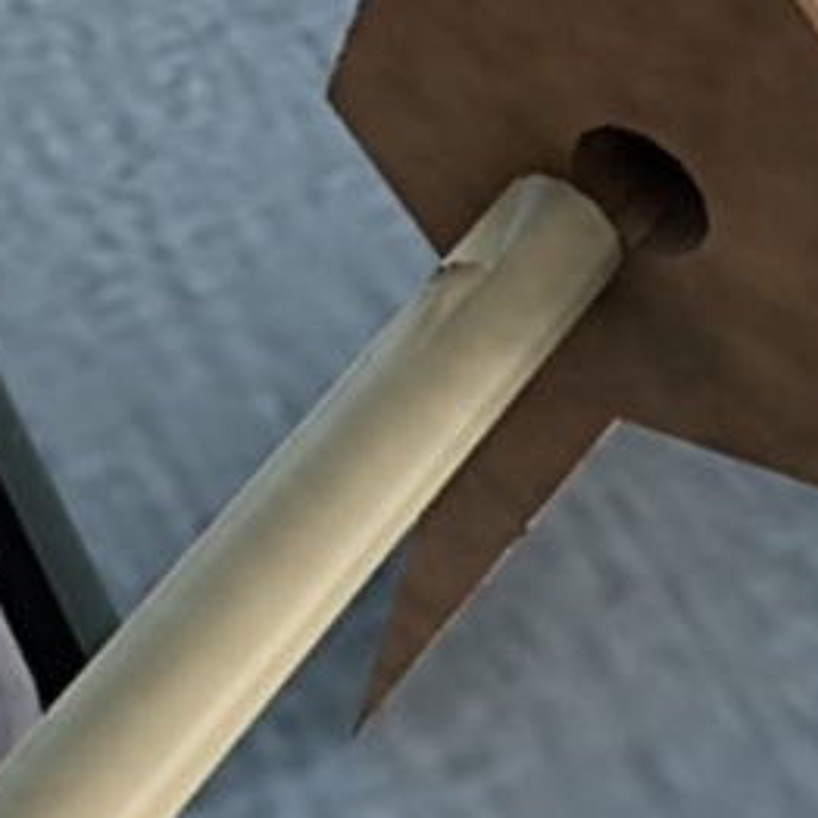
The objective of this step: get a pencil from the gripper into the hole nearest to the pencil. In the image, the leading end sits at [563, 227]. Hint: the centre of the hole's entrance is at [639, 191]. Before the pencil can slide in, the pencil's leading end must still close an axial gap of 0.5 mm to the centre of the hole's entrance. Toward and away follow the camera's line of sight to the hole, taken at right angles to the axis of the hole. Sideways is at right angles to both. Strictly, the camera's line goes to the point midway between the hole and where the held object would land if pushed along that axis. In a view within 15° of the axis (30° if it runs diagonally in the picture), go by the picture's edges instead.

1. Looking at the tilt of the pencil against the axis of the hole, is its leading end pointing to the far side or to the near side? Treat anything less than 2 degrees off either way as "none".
none
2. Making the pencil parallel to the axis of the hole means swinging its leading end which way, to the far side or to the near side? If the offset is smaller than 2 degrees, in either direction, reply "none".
none
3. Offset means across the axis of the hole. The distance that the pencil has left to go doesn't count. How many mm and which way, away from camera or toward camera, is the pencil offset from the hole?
6.5 mm away from the camera.
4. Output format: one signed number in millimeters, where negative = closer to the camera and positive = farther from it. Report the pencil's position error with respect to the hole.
6.5
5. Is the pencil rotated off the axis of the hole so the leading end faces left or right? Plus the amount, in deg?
left, 1 degree
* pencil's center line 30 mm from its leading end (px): [211, 645]
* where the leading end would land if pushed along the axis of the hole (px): [568, 222]
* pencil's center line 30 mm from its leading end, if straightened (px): [204, 633]
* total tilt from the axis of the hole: 2 degrees
